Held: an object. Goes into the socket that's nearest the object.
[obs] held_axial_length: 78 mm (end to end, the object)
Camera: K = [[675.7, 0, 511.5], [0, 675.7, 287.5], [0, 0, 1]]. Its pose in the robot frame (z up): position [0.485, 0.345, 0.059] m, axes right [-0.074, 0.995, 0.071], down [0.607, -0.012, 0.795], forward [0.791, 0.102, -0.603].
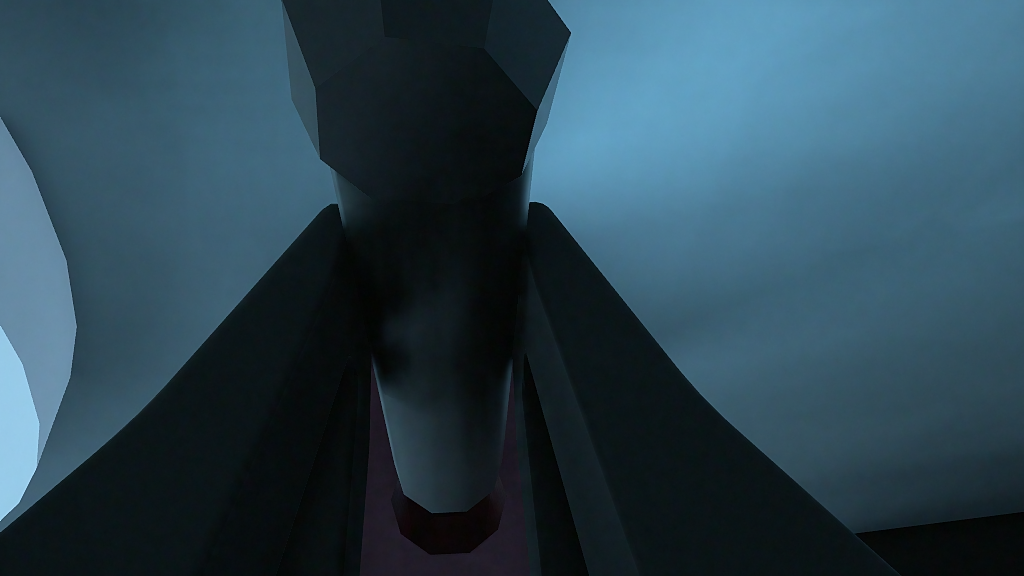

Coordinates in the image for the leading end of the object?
[448, 461]
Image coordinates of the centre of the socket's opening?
[449, 497]
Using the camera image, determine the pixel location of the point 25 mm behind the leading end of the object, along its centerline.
[446, 378]
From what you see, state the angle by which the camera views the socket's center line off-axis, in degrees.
20
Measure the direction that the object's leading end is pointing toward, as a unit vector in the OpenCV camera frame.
[-0.06, 0.60, 0.80]
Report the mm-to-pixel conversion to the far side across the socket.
5.5
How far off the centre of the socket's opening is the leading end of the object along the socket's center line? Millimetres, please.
24 mm
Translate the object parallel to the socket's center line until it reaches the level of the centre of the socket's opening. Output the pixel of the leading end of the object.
[448, 515]
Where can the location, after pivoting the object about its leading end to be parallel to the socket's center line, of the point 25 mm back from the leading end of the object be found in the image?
[448, 377]
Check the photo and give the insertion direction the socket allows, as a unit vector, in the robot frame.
[1.00, 0.00, 0.00]
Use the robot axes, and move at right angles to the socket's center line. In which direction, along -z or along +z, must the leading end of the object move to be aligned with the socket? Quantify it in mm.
3 mm -z
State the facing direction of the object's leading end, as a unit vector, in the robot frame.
[1.00, 0.01, -0.01]
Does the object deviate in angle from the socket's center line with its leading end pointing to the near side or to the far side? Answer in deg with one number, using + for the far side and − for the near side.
0
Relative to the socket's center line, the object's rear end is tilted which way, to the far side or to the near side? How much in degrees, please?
0°
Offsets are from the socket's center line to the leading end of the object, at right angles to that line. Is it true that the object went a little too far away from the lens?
No
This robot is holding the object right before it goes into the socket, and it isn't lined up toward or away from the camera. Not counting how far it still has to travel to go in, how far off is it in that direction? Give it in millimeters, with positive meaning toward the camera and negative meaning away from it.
+3 mm
